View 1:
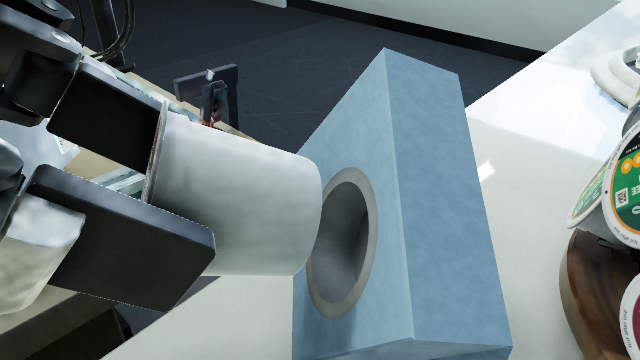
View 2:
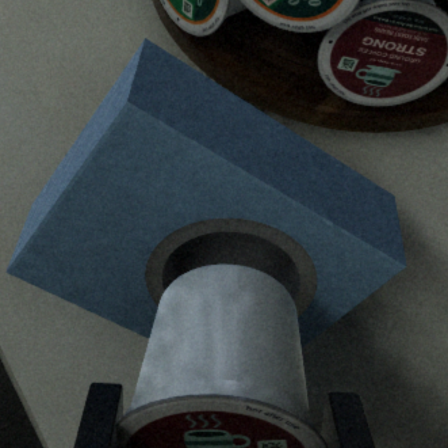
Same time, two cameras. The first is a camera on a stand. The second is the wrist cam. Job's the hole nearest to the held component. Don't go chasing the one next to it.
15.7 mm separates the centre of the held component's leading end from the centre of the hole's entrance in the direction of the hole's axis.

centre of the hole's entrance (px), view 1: [336, 241]
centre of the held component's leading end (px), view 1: [298, 217]
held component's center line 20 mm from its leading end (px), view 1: [234, 206]
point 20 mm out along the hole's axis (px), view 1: [279, 231]
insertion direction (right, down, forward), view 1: [0.90, 0.19, 0.39]
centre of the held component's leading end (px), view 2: [227, 309]
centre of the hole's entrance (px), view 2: [230, 282]
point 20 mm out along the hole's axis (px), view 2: [226, 337]
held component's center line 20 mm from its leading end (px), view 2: [222, 371]
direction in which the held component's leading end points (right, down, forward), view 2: [0.06, -0.69, 0.72]
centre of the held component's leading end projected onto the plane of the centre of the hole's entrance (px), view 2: [231, 266]
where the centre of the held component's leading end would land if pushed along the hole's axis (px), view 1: [344, 225]
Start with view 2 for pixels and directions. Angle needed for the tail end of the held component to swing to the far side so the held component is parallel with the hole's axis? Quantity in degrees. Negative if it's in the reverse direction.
-1
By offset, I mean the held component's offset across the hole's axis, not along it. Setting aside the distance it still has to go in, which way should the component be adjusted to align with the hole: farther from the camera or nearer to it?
Farther
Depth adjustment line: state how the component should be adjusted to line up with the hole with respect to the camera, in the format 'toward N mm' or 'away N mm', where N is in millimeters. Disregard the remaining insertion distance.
away 6.5 mm
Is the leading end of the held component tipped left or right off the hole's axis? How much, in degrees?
0 degrees
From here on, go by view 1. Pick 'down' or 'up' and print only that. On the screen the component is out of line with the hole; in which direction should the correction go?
down
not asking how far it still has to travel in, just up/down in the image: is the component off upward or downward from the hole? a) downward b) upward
b
